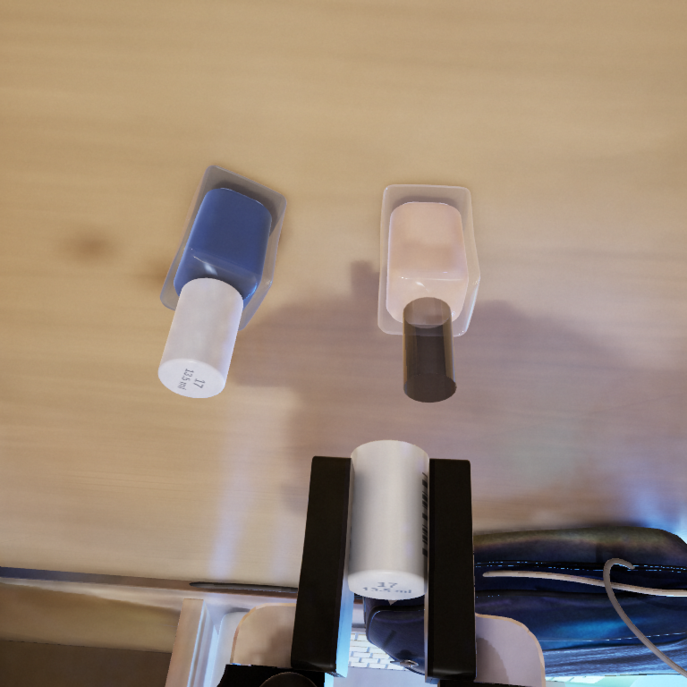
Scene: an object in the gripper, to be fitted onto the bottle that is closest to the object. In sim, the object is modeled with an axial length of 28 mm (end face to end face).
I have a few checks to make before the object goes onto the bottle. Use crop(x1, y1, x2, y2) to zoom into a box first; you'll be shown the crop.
crop(170, 280, 570, 680)
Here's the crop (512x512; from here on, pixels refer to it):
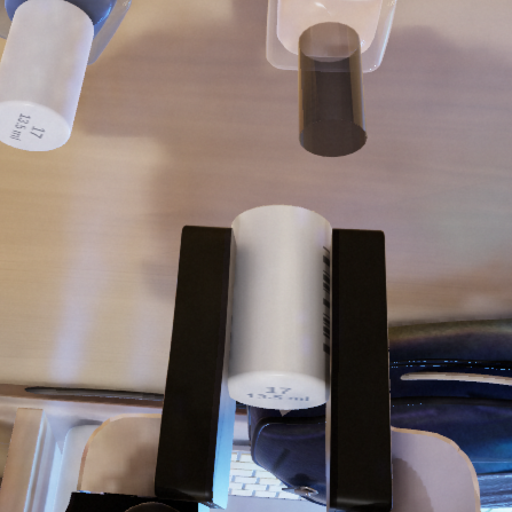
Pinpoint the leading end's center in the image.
[281, 229]
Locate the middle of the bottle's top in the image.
[332, 138]
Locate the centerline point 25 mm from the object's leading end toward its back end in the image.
[278, 377]
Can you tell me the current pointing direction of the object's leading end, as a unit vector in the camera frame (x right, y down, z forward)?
[0.07, -0.78, 0.62]
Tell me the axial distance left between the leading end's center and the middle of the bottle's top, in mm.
22.4 mm
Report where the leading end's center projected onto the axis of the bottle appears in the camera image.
[336, 244]
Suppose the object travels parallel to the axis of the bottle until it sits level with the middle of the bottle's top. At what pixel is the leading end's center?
[282, 122]
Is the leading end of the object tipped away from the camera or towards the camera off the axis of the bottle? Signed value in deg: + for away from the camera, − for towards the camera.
0.1
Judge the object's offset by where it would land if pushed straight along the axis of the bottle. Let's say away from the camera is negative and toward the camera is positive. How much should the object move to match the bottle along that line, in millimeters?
-5.5 mm
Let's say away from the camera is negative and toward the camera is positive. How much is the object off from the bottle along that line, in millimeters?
+5.5 mm
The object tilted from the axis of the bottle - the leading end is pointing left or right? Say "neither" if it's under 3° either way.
neither
